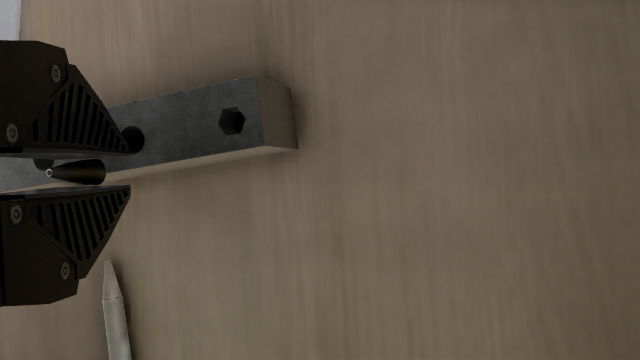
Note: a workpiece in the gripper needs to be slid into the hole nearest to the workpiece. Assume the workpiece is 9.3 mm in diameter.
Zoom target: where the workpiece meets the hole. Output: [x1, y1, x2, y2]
[40, 100, 180, 240]
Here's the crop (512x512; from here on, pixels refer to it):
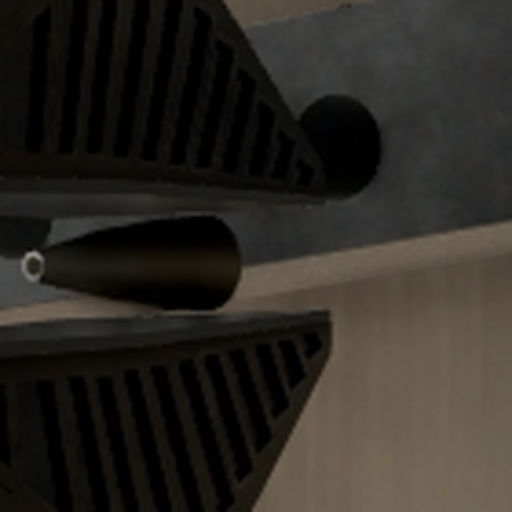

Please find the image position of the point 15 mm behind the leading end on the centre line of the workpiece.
[80, 265]

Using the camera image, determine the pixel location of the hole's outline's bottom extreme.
[334, 200]

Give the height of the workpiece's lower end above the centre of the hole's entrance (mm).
15.4

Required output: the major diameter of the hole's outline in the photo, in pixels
106

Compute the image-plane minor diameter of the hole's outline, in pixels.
89

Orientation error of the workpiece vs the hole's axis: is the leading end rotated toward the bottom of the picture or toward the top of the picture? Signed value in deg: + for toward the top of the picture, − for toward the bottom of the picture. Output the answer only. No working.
1

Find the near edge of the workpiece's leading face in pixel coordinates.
[242, 265]

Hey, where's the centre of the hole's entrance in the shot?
[336, 147]

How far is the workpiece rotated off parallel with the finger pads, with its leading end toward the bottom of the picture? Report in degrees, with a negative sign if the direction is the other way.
1

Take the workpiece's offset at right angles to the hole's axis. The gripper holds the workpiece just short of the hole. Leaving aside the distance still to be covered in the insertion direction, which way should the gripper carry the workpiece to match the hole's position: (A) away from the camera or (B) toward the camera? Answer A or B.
B

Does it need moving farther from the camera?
No.

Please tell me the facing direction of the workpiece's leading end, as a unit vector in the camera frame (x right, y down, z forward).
[0.40, -0.03, 0.92]

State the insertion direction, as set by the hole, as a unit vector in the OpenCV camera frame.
[0.32, -0.01, 0.95]

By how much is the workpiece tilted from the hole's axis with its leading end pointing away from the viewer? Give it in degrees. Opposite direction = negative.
-5

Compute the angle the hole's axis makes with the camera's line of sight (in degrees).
37

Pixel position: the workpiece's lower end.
[205, 263]

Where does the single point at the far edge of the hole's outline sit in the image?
[291, 146]

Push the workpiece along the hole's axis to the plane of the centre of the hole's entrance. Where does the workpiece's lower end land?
[307, 263]
